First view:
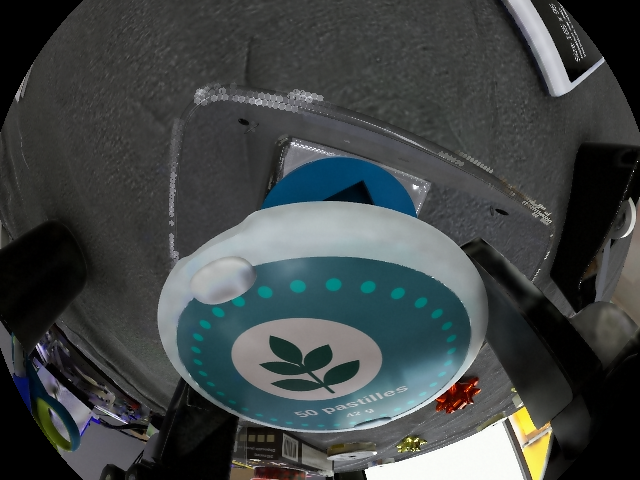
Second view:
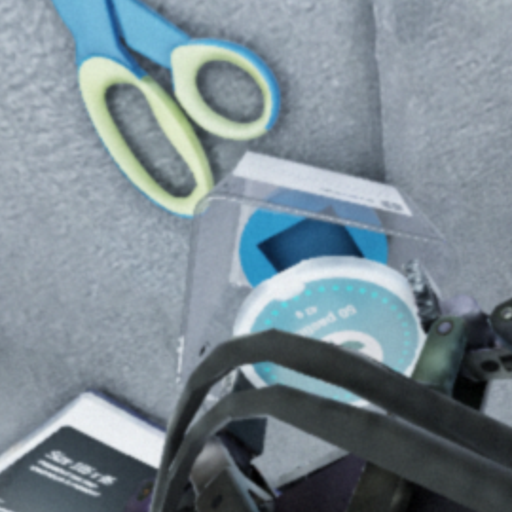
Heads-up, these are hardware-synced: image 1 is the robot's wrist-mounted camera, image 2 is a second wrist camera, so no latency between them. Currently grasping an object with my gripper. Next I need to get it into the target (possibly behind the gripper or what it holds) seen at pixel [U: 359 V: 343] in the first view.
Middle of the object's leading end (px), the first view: (324, 367)
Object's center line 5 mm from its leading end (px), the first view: (324, 385)
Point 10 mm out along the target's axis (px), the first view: (364, 375)
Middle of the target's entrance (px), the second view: (311, 324)
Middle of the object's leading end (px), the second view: (335, 338)
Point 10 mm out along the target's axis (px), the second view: (311, 340)
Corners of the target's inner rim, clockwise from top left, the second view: (201, 194), (458, 249), (386, 412), (178, 391)
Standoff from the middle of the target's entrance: 8.0 mm
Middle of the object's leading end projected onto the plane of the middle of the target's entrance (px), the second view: (334, 325)
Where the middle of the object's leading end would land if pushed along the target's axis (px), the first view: (323, 341)
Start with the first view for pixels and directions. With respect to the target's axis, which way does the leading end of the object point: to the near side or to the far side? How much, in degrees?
0°
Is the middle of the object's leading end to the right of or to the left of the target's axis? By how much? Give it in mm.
Left, 9.2 mm
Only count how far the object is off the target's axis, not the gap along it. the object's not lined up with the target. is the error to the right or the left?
to the left
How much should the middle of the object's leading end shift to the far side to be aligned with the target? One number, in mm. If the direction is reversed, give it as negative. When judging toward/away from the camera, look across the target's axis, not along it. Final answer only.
+2.5
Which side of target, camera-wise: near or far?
Near.
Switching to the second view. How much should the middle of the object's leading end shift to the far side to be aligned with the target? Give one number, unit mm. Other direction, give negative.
-1.0
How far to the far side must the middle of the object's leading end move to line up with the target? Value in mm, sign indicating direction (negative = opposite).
-1.0
